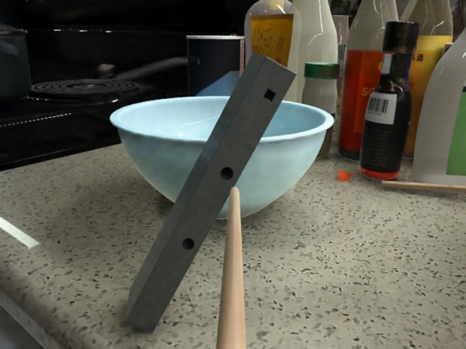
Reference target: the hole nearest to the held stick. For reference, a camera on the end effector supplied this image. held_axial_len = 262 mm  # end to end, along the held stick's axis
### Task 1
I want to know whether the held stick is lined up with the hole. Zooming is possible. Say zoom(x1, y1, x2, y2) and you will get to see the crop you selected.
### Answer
zoom(180, 130, 280, 230)
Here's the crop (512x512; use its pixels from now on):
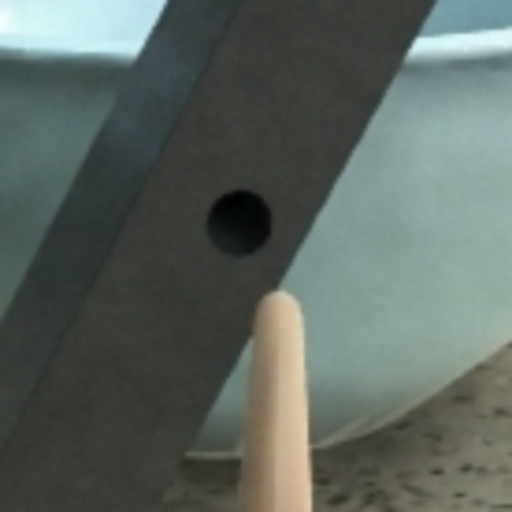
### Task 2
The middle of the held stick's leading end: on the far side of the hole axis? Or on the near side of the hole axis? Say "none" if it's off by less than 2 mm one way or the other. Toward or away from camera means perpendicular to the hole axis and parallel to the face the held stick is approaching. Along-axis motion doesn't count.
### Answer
none
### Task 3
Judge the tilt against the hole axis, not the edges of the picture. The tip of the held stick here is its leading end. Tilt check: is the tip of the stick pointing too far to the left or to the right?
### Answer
right
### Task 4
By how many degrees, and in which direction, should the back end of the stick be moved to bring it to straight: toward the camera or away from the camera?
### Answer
3°, away from the camera
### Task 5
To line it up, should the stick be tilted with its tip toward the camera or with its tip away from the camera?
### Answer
Tilt it 3° with its tip toward the camera.
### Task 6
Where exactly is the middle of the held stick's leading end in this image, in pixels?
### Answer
(278, 305)
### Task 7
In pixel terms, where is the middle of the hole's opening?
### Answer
(239, 223)
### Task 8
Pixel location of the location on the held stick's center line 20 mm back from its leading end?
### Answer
(276, 412)
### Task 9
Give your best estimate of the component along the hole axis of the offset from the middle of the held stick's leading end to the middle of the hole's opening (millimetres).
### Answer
23.6
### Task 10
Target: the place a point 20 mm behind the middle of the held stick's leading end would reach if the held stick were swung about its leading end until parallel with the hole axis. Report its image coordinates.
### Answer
(319, 412)
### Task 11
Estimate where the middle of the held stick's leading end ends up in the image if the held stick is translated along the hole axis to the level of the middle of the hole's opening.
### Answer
(240, 207)
